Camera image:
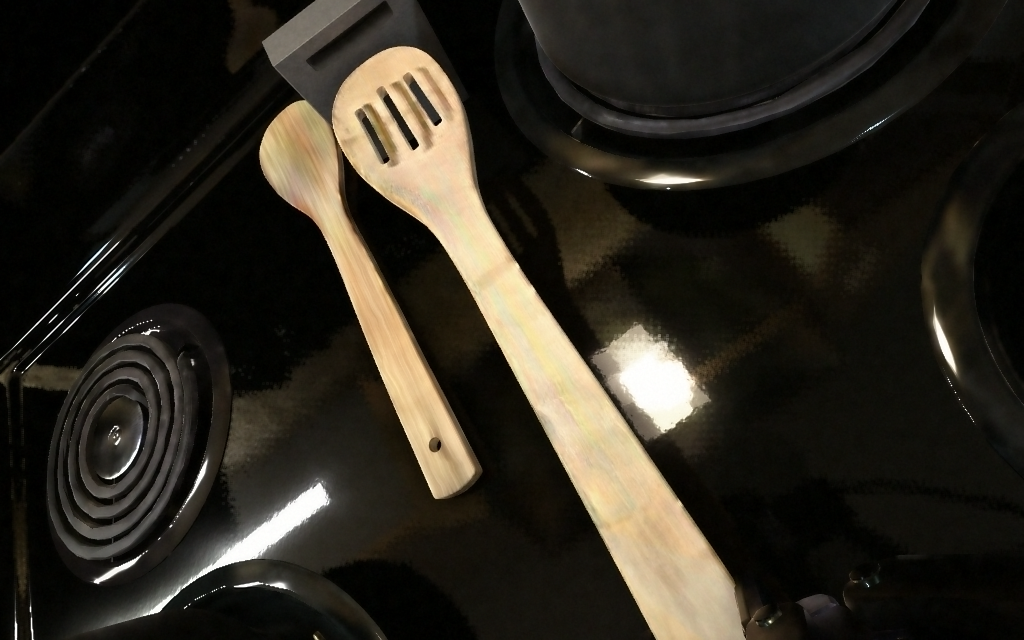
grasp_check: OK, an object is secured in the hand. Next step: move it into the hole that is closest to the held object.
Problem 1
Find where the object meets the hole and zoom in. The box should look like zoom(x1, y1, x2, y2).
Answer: zoom(210, 0, 550, 340)
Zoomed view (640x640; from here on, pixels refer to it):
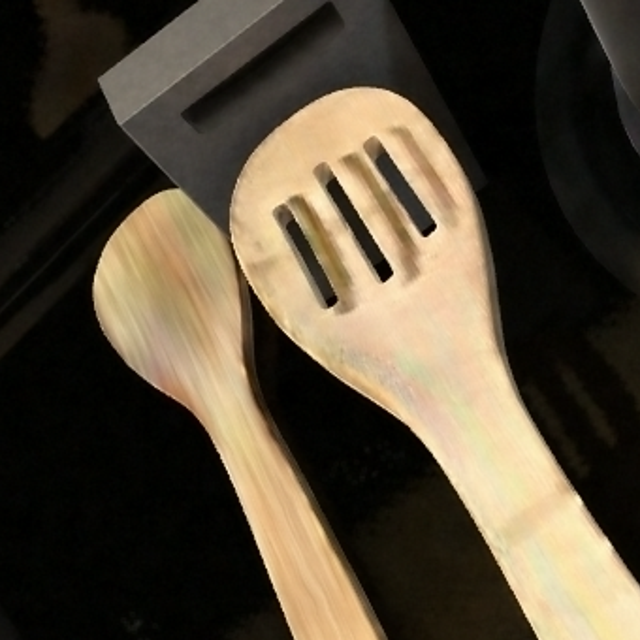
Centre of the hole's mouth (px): [266, 73]
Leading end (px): [295, 123]
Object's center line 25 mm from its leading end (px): [328, 178]
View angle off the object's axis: 32.8°
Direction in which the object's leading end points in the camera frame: [-0.45, -0.77, 0.45]
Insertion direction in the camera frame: [-0.46, -0.77, 0.44]
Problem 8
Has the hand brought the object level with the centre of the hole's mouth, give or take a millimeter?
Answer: No
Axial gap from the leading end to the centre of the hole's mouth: 6.1 mm
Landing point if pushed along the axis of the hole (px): [288, 111]
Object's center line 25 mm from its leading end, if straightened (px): [329, 179]
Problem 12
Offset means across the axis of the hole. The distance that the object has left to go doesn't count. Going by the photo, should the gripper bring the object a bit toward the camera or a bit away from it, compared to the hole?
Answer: A bit toward the camera, 11.3 mm.
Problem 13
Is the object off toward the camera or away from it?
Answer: away
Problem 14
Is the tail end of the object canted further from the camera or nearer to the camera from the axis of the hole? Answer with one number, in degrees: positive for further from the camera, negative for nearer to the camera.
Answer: -0.6
